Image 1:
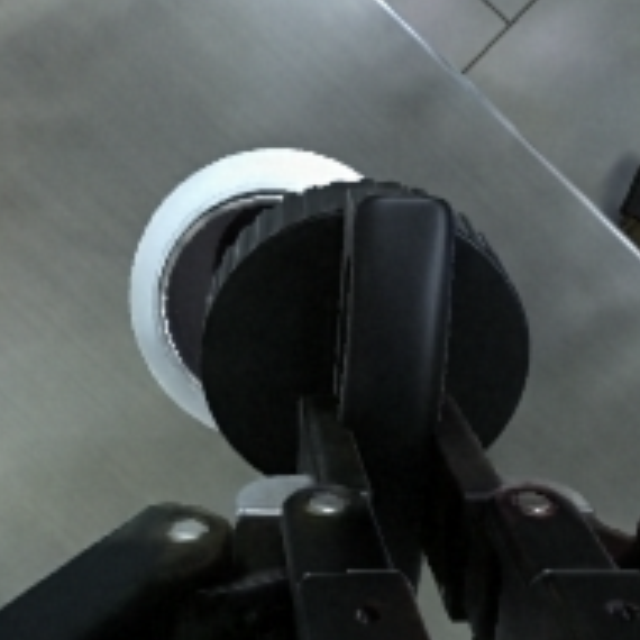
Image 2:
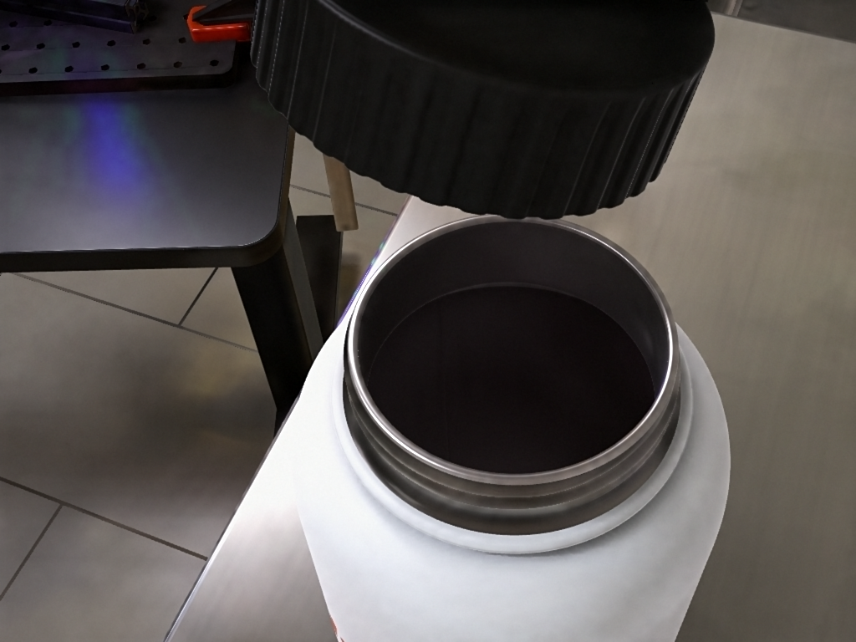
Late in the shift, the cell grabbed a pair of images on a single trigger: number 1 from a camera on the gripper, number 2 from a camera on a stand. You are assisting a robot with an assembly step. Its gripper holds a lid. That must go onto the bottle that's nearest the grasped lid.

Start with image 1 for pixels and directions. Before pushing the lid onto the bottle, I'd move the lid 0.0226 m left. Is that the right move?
No. Tilt the lid's rear end 3.1° left and 18.4° up in the image, pivoting on its leading end. Then make that move, and slide it straight on.

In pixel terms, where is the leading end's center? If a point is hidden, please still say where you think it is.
[356, 326]

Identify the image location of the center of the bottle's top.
[267, 306]

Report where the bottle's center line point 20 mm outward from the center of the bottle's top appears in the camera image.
[262, 313]

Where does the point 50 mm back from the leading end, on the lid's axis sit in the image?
[379, 440]

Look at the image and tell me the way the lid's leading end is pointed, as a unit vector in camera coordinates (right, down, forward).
[0.02, -0.40, 0.91]

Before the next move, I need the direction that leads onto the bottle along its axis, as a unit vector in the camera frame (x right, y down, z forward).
[0.07, -0.09, 0.99]

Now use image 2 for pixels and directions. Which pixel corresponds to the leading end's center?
[464, 83]

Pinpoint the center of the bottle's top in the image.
[511, 334]

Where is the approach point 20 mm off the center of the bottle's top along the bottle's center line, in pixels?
[514, 263]

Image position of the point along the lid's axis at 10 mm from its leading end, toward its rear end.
[480, 28]

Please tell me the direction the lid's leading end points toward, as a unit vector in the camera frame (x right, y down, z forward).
[-0.23, 0.70, 0.67]

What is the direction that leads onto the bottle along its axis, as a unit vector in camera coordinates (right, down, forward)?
[0.04, 0.59, 0.81]

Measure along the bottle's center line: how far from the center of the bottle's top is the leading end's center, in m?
0.0399 m

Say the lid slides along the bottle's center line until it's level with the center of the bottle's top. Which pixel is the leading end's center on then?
[467, 244]

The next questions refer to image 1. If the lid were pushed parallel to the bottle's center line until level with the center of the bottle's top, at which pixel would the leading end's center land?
[352, 311]

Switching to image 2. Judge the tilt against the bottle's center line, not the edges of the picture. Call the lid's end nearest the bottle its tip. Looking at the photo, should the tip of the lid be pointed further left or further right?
It should be pointed further right.

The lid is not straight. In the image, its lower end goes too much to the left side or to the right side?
left
